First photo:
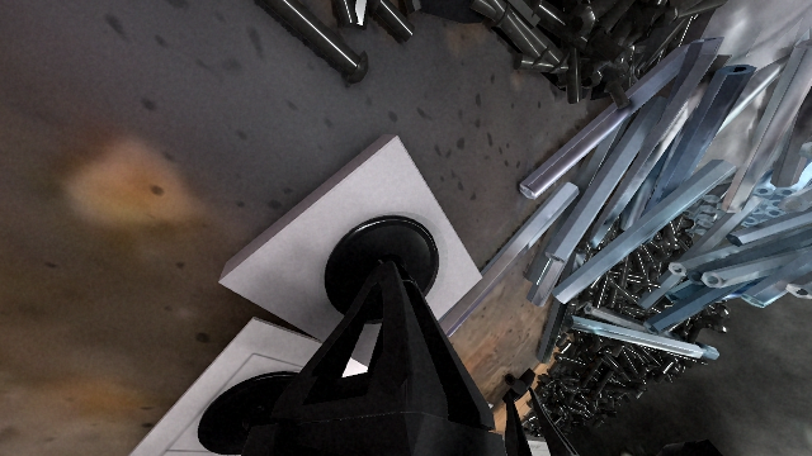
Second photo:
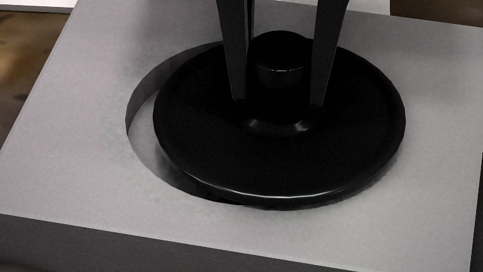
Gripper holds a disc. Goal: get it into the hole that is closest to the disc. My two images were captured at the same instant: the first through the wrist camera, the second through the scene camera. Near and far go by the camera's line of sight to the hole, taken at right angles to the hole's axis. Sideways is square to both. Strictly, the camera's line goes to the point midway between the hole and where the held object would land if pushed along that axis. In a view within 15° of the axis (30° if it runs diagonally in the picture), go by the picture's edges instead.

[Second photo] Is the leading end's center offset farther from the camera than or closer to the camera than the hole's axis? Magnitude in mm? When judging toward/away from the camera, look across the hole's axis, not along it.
2 mm closer
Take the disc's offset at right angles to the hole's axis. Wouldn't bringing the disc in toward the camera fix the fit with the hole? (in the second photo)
No
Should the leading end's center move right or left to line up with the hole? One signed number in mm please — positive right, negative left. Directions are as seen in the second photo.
-8
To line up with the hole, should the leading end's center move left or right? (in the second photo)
left
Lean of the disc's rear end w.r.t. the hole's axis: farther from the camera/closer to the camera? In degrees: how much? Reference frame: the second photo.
1° farther
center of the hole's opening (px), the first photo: [390, 277]
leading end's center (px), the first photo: [385, 269]
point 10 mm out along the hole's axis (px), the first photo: [396, 285]
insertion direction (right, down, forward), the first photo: [-0.43, -0.36, 0.83]
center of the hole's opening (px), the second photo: [251, 116]
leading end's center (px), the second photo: [278, 119]
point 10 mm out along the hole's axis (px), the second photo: [252, 91]
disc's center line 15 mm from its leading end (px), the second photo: [279, 81]
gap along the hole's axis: 1 mm
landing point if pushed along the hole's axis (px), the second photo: [278, 121]
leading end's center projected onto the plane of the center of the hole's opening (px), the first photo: [384, 269]
